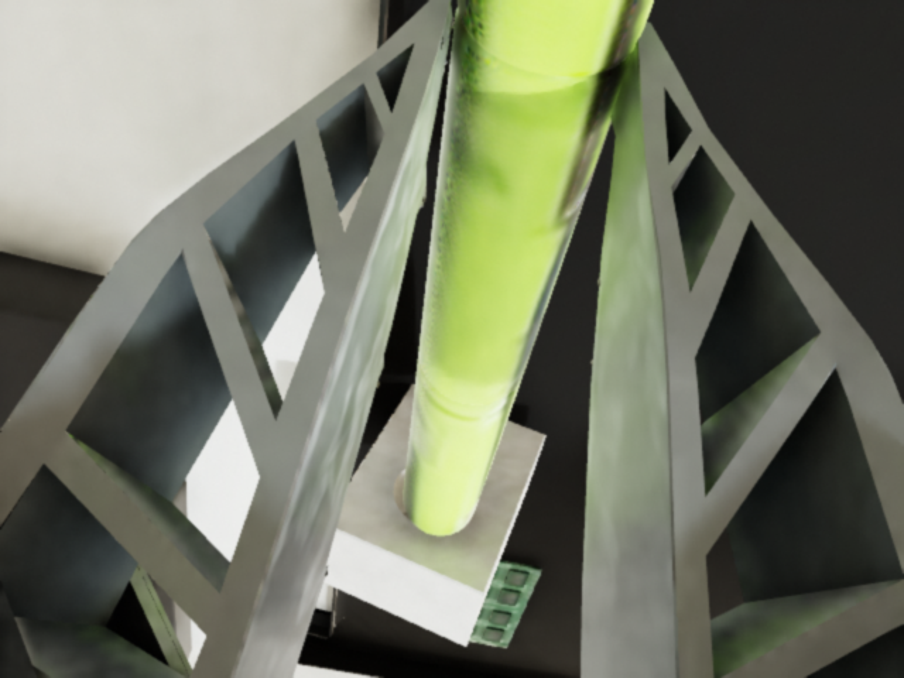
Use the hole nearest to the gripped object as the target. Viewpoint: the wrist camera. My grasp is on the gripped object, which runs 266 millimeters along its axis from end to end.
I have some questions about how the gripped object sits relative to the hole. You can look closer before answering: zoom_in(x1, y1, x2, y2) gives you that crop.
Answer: zoom_in(240, 190, 720, 670)
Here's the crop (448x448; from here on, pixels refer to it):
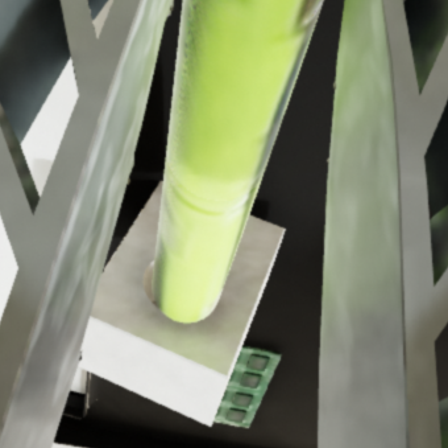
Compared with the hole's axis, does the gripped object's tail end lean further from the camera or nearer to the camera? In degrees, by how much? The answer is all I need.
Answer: Nearer, 15°
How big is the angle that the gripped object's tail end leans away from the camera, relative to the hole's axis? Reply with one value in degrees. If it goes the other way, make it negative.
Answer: -15
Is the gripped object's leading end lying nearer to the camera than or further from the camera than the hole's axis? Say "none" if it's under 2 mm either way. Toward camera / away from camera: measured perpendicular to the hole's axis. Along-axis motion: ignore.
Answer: Nearer
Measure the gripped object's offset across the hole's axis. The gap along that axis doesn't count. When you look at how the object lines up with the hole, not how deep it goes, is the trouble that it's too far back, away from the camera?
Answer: No
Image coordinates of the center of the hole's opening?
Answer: x=179, y=283
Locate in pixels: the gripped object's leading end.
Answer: x=186, y=291
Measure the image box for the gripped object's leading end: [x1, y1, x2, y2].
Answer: [153, 260, 219, 323]
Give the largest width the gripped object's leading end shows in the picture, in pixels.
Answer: 67 px
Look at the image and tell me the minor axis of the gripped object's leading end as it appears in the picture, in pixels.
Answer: 63 px
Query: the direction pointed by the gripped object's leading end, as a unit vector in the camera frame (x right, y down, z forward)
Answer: [-0.10, 0.55, 0.83]
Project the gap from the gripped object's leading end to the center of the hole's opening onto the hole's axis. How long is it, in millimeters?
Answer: 6 mm
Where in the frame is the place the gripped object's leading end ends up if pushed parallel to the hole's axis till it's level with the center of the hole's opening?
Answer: x=183, y=303
